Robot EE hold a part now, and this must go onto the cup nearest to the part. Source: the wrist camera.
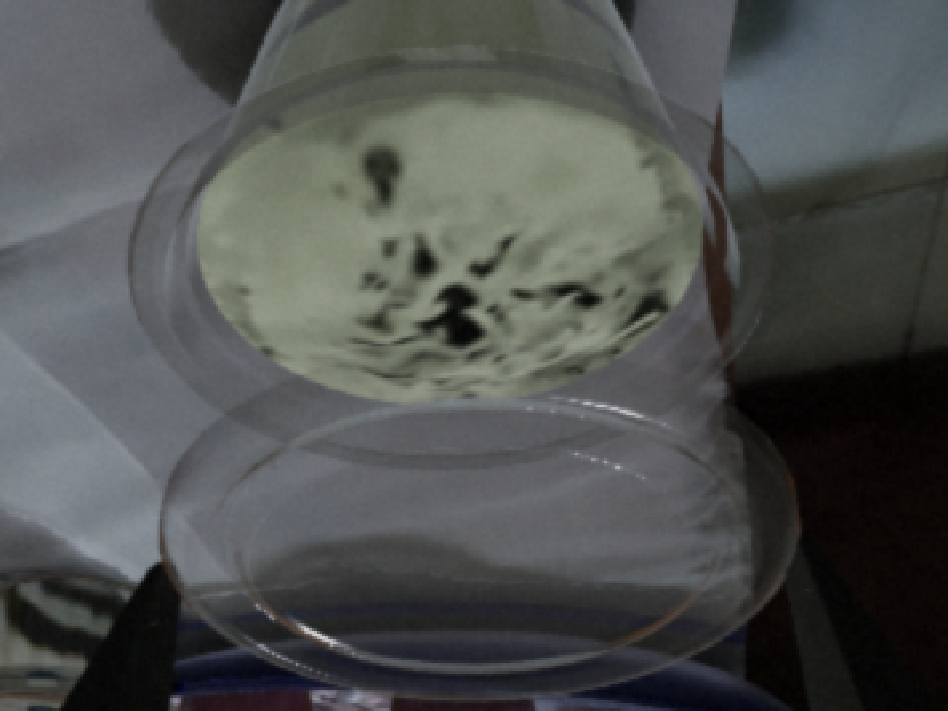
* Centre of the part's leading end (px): [473, 559]
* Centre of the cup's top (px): [449, 328]
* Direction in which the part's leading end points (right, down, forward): [0.02, -0.83, 0.56]
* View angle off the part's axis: 59°
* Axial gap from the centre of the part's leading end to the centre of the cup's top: 26 mm
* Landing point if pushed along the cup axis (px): [468, 395]
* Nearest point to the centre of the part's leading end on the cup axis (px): [453, 508]

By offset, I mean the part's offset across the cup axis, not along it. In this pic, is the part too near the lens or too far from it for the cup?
Too far

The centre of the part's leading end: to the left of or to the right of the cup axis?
Right

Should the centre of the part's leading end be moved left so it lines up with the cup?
Yes

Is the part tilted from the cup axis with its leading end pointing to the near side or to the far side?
Far side

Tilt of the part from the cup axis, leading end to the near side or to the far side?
Far side
